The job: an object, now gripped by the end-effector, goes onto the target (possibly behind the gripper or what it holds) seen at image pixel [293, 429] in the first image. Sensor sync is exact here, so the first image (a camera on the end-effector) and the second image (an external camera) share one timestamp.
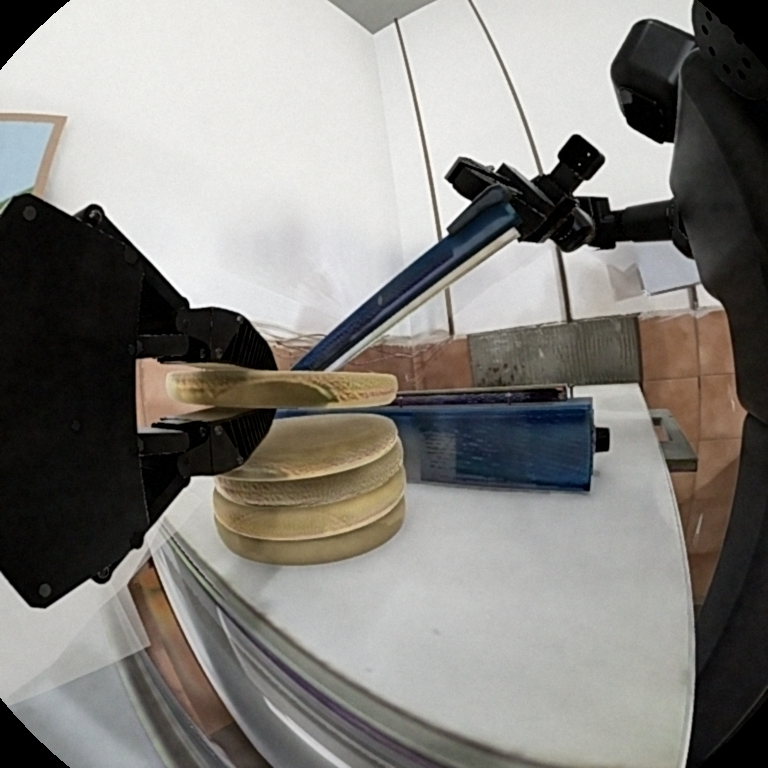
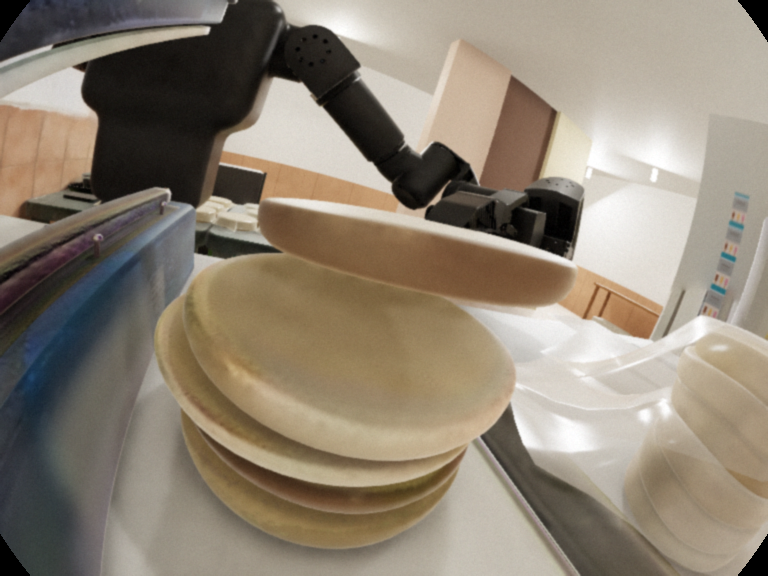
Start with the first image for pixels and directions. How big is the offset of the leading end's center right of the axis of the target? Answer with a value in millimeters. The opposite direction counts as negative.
-8.0
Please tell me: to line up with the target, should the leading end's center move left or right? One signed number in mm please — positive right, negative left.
8.0
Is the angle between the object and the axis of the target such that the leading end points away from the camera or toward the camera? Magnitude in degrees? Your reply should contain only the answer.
0°
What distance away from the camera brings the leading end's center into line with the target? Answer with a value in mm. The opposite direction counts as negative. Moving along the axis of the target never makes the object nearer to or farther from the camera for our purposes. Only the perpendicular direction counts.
24.8
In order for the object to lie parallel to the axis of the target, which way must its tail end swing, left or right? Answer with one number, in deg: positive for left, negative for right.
7
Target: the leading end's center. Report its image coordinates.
(278, 399)
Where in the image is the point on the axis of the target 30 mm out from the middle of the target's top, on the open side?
(289, 388)
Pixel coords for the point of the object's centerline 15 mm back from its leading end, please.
(278, 376)
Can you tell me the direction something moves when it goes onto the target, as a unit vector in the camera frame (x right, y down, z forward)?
[0.10, 0.99, 0.05]
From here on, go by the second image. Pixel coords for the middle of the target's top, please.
(364, 305)
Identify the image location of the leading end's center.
(408, 253)
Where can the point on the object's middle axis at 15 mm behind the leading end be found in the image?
(414, 223)
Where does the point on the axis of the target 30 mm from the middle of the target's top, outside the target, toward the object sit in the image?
(384, 240)
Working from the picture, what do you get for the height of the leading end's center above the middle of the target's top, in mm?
24.6 mm
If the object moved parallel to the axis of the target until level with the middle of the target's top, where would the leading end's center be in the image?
(393, 298)
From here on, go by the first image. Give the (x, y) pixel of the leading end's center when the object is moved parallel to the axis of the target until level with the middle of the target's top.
(283, 436)
